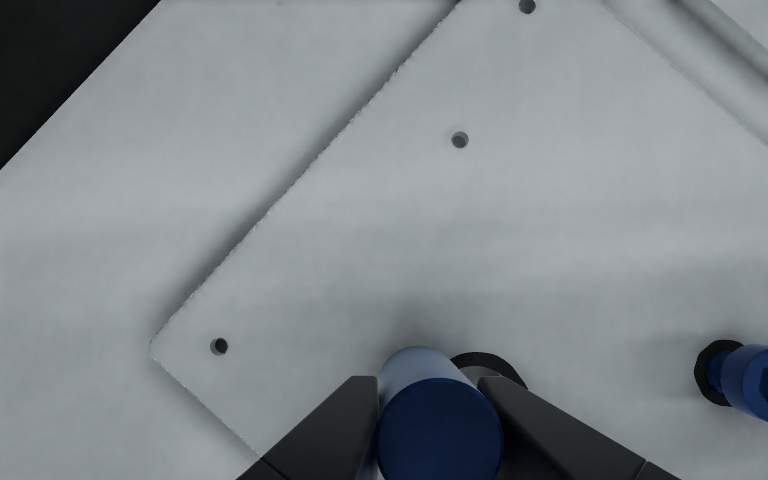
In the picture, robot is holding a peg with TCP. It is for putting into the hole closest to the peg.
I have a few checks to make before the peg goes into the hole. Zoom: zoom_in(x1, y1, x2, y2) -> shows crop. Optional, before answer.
zoom_in(270, 170, 580, 480)
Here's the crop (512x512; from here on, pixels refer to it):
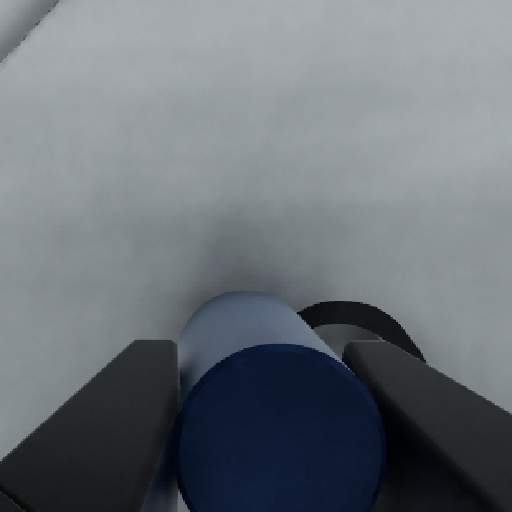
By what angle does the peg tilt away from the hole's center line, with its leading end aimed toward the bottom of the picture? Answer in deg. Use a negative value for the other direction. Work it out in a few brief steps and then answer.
Leading end at (245, 359)
30 mm back along its center line: (262, 403)
If it were straight, that would be at (265, 405)
The difference has a component of 2.4 px toward the top of the picture
At about 11.19 px/mm, that's 2.4 / 11.19 = 0.2 mm
Its back end leans asin(0.2 / 30) = 0° that way
Final answer: 0
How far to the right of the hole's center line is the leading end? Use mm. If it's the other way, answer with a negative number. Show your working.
Leading end at (245, 359), hole at (338, 398)
Gap along the axis ≈ 0.2 mm
Pushed straight in, it lands at (244, 359)
Its miss has a component of 93.5 px to the left
Scale that way ≈ 8.62 px/mm
Offset = 93.5 / 8.62 = 10.8 mm
Final answer: -10.8
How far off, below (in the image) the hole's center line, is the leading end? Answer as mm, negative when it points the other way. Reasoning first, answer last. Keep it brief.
Leading end at (245, 359), hole at (338, 398)
Gap along the axis ≈ 0.2 mm
Pushed straight in, it lands at (244, 359)
Its miss has a component of 39.5 px toward the top of the picture
Scale that way ≈ 8.73 px/mm
Offset = 39.5 / 8.73 = 4.5 mm
Final answer: -4.5
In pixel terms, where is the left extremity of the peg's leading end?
(175, 359)
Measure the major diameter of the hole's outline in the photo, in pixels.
150 px
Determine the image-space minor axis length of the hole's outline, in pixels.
146 px
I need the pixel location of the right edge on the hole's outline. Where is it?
(412, 398)
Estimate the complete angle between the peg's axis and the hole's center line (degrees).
1 degree
